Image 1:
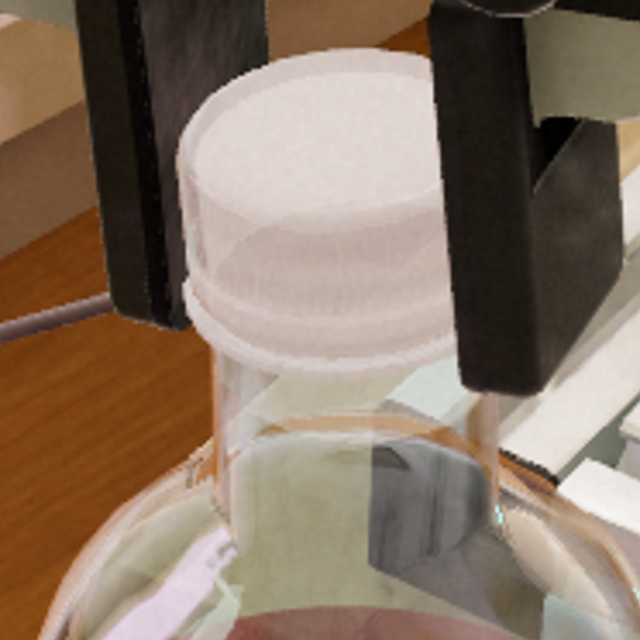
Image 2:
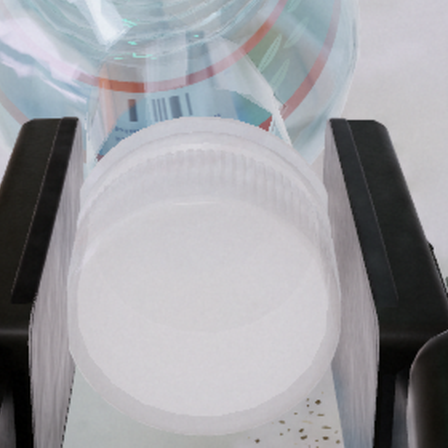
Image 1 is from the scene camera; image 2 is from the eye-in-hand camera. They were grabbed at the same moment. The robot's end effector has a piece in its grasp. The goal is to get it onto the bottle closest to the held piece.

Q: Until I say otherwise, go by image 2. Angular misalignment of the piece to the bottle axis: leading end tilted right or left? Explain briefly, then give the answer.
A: Leading end at (203, 236)
10 mm back along its center line: (202, 292)
If it were straight, that would be at (214, 293)
The difference has a component of 11.8 px left
At about 10.19 px/mm, that's 11.8 / 10.19 = 1.2 mm
Its back end leans asin(1.2 / 10) = 7° that way, so its leading end points right
Final answer: right

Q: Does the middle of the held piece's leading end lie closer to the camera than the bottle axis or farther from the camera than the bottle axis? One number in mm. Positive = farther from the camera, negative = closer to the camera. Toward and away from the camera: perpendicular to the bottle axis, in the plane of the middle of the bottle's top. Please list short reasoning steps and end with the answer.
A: Image 2: leading end at (203, 236), bottle at (193, 183)
Image 1: leading end at (355, 280), bottle at (358, 350)
Let g be the gap along the axis, d the offset away from image 2's camera, and s the offset to the right in image 2
s ≈ -0.1 mm
In image 2 it looks 5.7 mm out along the axis: 0.5 g + 0.86 d = 5.7
In image 1 it looks 5.8 mm out along the axis: 0.78 g - 0.61 d - 0.14 s = 5.8
Solving: g = 8.7 mm, d = 1.6 mm
Final answer: 1.6

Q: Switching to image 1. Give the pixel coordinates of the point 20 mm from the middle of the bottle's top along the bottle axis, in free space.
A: (363, 159)

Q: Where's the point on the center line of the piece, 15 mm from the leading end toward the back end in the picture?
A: (339, 129)

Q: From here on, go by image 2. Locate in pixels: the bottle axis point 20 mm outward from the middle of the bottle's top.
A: (214, 288)

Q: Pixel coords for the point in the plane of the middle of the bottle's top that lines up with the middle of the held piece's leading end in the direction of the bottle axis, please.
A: (195, 195)

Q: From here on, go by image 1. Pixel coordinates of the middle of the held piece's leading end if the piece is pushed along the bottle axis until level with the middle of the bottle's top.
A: (353, 361)
